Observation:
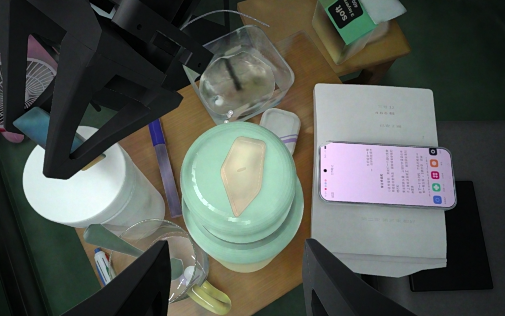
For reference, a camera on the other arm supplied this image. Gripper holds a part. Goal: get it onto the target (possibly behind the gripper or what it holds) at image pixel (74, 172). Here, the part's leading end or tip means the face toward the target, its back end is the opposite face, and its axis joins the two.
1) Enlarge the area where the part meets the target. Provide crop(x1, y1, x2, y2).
crop(0, 46, 270, 316)
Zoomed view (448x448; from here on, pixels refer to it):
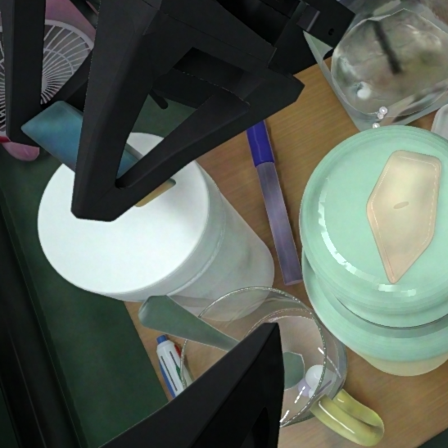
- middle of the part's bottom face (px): (122, 167)
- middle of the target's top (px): (123, 209)
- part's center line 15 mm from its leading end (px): (97, 154)
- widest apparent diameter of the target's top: 177 px
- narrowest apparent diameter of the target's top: 154 px
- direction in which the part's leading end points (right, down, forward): [0.13, 0.27, 0.95]
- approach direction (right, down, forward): [-0.04, 0.29, 0.96]
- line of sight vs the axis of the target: 27°
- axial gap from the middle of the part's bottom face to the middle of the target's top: 33.3 mm
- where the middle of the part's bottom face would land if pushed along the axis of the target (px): (154, 192)
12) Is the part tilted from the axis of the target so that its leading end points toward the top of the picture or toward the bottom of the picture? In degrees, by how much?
1° up
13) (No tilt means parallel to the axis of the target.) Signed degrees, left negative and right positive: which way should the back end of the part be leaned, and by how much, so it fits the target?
+9°
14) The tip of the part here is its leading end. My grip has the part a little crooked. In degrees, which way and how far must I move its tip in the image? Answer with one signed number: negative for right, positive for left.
9°
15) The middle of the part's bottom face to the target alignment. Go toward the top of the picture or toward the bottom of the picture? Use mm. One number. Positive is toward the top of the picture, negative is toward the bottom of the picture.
-7.8
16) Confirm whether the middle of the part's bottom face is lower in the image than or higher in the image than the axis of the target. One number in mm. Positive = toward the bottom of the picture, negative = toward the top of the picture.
-7.8
